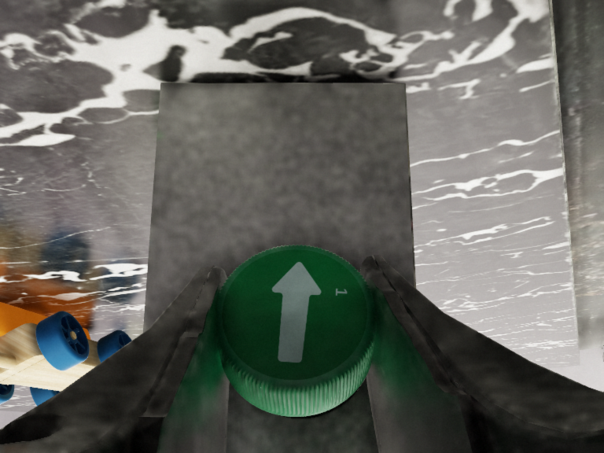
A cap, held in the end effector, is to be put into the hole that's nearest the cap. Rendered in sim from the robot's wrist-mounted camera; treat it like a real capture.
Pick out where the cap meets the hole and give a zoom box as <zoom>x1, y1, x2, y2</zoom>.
<zoom>140, 173, 420, 453</zoom>
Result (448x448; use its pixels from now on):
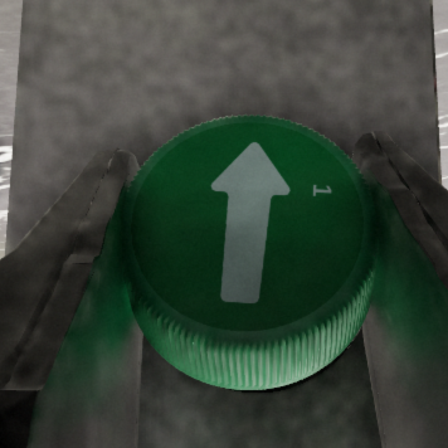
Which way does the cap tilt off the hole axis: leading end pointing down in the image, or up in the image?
down
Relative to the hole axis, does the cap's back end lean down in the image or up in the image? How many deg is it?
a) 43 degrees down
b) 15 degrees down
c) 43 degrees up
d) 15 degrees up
d
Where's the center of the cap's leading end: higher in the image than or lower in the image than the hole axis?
lower
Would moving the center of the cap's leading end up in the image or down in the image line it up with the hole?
up
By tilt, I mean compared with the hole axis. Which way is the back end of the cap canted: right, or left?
It's canted left.
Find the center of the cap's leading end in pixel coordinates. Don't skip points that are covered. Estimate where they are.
[250, 270]
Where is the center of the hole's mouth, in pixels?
[256, 274]
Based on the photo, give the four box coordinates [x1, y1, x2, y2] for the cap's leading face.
[127, 162, 374, 390]
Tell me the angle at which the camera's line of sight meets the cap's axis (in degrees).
25 degrees
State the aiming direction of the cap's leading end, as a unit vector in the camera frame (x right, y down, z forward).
[0.02, 0.56, 0.83]
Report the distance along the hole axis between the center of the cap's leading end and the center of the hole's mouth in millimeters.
Hard to tell from nearly end-on: roughly 8 to 25 mm. A look from the side would help.
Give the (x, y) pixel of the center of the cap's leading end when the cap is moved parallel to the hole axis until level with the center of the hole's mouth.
[251, 297]
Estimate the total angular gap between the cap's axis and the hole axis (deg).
15 degrees
